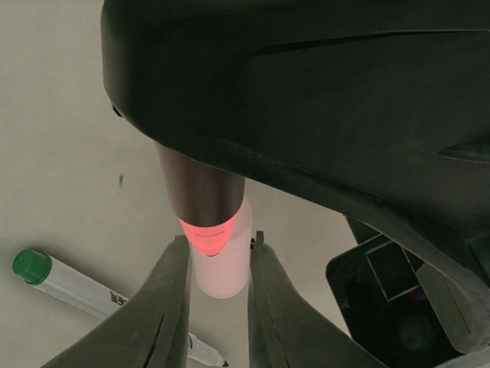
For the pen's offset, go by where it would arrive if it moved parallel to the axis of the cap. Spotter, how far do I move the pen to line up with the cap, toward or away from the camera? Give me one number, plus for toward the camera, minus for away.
-7.8 mm
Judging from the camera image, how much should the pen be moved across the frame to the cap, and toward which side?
1.9 mm toward the right
